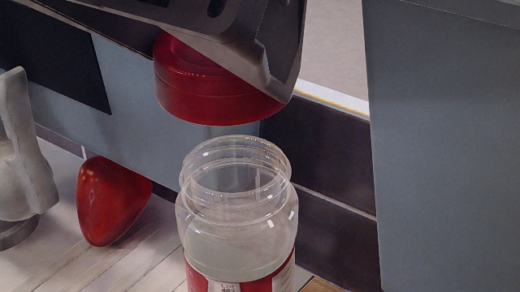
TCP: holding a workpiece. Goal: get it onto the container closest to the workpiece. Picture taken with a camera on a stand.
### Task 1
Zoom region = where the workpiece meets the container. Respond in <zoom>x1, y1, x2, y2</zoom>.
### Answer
<zoom>70, 10, 320, 260</zoom>
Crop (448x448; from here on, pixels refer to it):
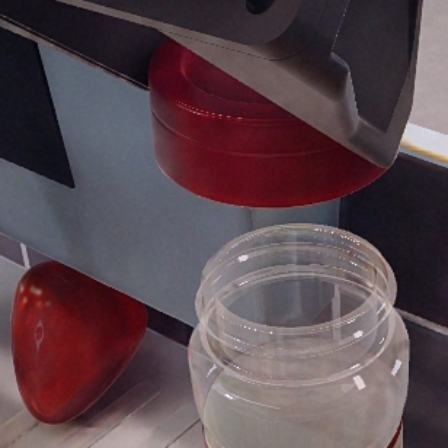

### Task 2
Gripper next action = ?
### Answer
Move the workpiece 0.18 cm to the right. Then slide it straight on.

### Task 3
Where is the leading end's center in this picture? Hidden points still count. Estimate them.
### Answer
[277, 142]

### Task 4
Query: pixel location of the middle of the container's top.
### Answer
[294, 274]

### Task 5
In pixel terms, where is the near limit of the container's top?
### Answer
[298, 334]

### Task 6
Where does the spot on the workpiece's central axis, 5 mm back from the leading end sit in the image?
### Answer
[276, 118]

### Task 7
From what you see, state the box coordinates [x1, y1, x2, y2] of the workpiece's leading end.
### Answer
[153, 84, 399, 209]

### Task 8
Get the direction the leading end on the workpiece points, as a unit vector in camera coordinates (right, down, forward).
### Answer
[0.01, 0.82, 0.57]

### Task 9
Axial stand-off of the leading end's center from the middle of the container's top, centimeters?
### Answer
3.01 cm

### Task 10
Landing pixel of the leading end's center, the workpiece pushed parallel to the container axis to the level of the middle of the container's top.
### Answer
[285, 275]
